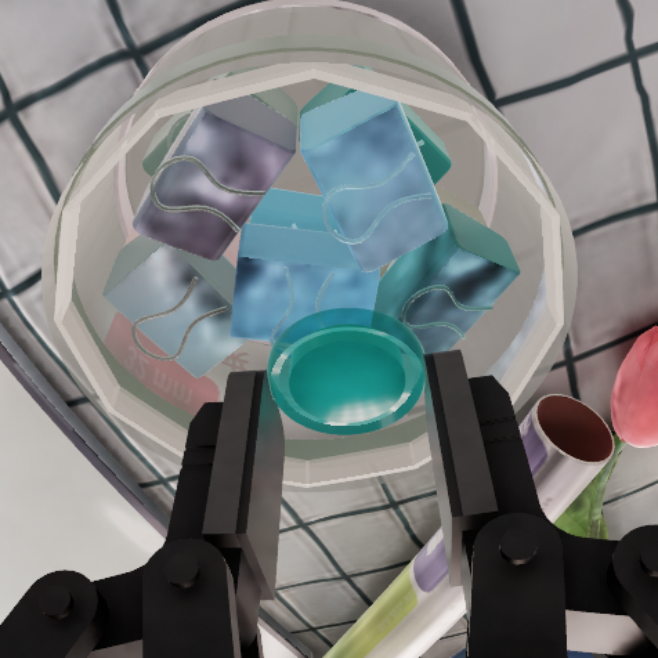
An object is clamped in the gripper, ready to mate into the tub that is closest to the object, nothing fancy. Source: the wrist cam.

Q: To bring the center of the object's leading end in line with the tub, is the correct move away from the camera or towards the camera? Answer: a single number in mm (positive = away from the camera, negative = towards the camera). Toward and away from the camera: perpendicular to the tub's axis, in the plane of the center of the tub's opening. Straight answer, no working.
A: -9
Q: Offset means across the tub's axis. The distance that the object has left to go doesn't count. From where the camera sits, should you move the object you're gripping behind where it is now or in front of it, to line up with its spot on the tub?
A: In front
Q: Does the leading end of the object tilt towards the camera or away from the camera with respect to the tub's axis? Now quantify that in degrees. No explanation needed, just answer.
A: 0°
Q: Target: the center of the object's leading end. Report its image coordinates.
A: [346, 364]
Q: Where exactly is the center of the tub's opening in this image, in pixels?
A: [309, 327]
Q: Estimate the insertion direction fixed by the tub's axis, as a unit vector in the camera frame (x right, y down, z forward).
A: [-0.01, -0.51, 0.86]
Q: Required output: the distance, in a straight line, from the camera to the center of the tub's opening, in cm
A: 12.3 cm
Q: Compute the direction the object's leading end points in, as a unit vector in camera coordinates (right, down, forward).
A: [0.01, -0.51, 0.86]
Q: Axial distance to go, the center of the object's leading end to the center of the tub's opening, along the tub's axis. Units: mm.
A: 0 mm
